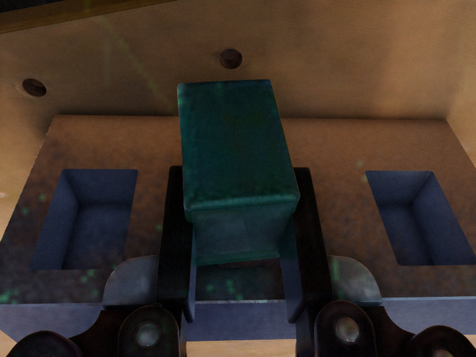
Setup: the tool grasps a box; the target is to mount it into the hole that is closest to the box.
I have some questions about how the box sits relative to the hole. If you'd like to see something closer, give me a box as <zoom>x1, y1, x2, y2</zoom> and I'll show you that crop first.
<zoom>80, 70, 360, 350</zoom>
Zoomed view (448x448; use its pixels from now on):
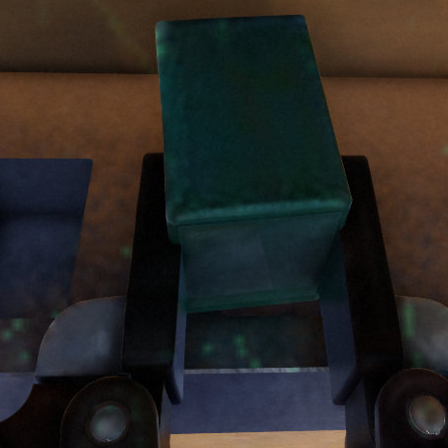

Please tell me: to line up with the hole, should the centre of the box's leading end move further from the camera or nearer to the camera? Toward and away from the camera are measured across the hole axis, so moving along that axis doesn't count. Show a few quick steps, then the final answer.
Leading end at (239, 219), hole at (284, 229)
Gap along the axis ≈ 5.5 mm
Pushed straight in, it lands at (238, 234)
Its miss has a component of 9.9 px nearer to the camera
Scale that way ≈ 3.68 px/mm
Offset = 9.9 / 3.68 = 2.7 mm
So: Further

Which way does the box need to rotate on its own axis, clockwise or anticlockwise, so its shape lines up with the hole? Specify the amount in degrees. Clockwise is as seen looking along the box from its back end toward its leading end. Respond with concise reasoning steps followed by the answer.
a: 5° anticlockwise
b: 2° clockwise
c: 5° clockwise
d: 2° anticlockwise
Across its leading end, its midline runs from (174, 225) to (301, 214)
Matched to the hole, that would run from (174, 220) to (302, 219)
So it's rolled about 5° anticlockwise
So: c

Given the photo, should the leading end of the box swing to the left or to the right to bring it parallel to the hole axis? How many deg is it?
0°

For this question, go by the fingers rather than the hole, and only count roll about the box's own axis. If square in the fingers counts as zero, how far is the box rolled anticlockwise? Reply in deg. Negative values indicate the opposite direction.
5

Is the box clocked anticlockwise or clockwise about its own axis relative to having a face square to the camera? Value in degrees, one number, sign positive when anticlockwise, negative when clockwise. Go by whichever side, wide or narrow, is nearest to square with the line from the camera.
9

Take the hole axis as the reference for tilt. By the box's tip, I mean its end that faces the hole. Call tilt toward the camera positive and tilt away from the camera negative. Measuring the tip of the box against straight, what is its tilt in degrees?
-6°

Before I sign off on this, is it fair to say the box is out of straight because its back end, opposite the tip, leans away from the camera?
No

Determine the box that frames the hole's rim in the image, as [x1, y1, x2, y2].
[219, 159, 361, 316]

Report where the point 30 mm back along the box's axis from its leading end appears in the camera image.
(242, 132)

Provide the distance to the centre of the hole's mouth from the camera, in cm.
13.4 cm

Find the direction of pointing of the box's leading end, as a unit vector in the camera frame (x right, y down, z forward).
[-0.04, 0.57, 0.82]

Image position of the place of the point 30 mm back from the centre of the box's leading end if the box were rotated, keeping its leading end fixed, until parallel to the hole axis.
(245, 120)

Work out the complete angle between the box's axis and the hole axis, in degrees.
6°
